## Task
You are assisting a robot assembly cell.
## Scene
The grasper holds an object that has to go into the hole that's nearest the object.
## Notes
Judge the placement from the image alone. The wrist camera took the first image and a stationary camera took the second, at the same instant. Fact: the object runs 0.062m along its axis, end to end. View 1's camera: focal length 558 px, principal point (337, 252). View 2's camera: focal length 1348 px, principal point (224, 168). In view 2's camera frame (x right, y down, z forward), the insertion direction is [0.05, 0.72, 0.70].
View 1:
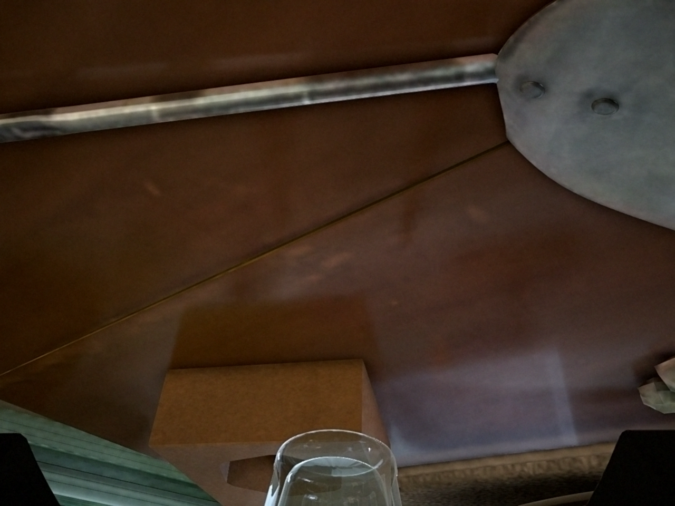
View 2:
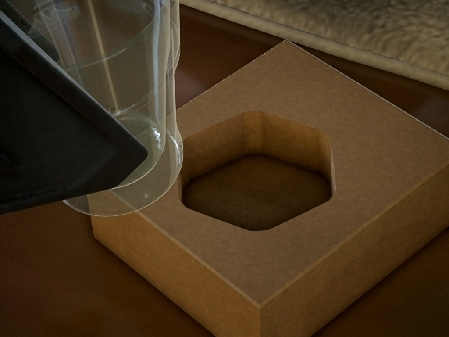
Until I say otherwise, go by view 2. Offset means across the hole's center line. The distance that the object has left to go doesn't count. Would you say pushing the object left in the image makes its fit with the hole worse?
Yes
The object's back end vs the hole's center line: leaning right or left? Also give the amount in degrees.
left, 5.6°
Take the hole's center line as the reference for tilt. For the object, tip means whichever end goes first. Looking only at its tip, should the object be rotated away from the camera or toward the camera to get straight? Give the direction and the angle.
Toward the camera, 3.0°
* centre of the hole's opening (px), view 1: (282, 477)
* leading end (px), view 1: (336, 455)
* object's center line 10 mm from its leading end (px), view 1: (334, 488)
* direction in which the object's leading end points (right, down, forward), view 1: [0.04, -0.70, 0.71]
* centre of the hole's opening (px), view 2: (255, 168)
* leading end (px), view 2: (117, 168)
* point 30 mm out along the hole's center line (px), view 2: (251, 83)
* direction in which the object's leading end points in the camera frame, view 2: [0.14, 0.67, 0.73]
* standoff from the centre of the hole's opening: 2.3 mm
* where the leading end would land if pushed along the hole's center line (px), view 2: (118, 174)
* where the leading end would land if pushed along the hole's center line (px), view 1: (336, 447)
